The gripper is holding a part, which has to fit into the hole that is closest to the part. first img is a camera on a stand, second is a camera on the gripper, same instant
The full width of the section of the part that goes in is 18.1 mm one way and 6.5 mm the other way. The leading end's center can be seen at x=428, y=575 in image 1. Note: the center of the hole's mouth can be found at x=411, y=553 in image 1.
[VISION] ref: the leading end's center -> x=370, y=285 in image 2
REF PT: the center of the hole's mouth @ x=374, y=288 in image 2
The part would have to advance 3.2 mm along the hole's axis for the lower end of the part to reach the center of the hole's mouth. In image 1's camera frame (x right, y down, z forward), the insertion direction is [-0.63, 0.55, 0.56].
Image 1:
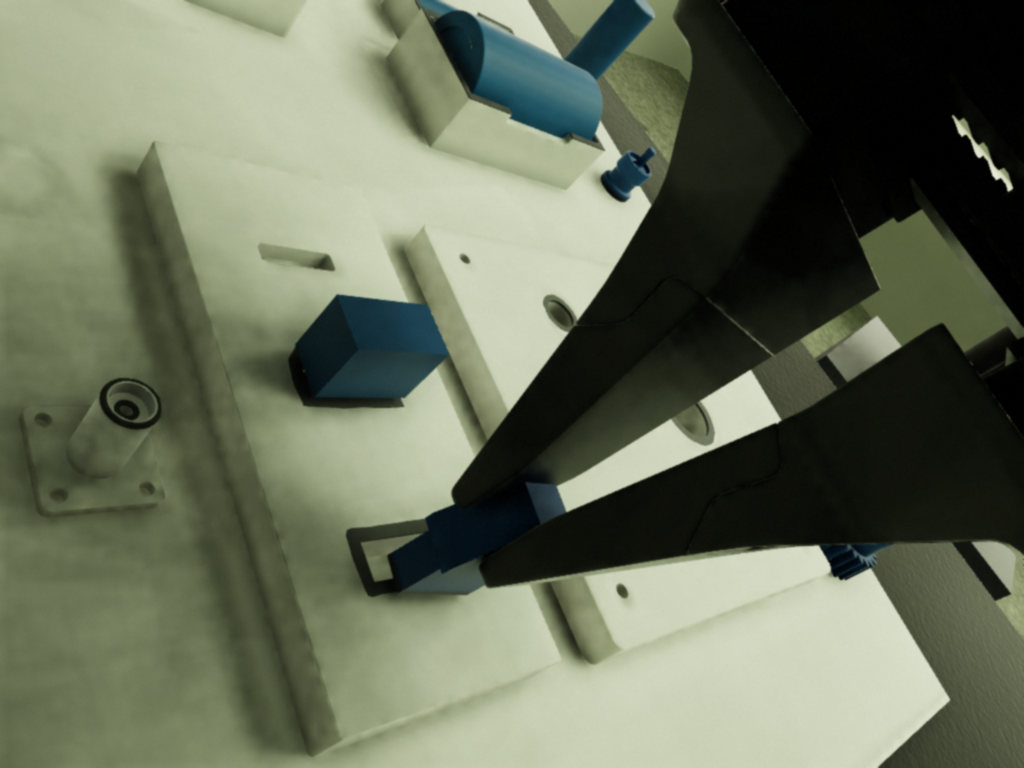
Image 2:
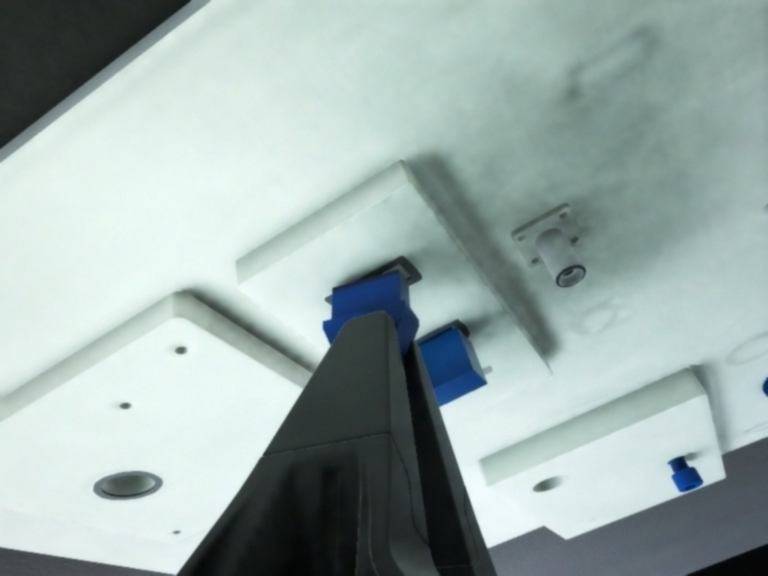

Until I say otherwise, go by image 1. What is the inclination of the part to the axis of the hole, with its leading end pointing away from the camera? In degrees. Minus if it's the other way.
-11.2
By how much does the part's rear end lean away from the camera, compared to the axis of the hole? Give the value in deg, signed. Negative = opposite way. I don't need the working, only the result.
11.2
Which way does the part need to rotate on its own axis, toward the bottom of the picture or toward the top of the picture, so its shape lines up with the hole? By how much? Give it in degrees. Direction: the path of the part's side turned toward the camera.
Down, 5.6°
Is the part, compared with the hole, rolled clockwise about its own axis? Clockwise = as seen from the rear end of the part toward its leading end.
Yes
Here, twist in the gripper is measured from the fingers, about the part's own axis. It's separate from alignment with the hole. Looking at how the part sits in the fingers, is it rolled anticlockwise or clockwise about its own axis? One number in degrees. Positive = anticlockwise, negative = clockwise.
-5.2
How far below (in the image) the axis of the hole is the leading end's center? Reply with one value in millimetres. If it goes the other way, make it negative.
4.7
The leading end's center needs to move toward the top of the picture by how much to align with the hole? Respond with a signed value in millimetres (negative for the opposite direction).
4.7
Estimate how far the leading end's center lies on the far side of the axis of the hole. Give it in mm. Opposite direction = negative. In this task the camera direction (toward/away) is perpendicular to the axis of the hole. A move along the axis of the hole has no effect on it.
-2.9
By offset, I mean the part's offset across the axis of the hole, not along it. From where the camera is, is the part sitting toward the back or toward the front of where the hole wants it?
front
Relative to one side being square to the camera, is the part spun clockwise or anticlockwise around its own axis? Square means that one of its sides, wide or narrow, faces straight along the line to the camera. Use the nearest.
Clockwise
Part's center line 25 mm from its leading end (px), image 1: x=545, y=508
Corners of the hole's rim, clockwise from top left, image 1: x=359, y=540, x=444, y=528, x=459, y=566, x=374, y=582
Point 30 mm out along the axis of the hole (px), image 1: x=521, y=468
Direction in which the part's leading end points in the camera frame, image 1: [-0.77, 0.51, 0.39]
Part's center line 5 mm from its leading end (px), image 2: x=370, y=302
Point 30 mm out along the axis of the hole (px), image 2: x=402, y=385
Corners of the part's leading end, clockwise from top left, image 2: x=332, y=287, x=398, y=269, x=408, y=283, x=343, y=300
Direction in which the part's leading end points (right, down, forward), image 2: [-0.03, -0.81, 0.58]
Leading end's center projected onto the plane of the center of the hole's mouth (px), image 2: x=367, y=276
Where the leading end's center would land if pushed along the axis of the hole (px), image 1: x=417, y=583
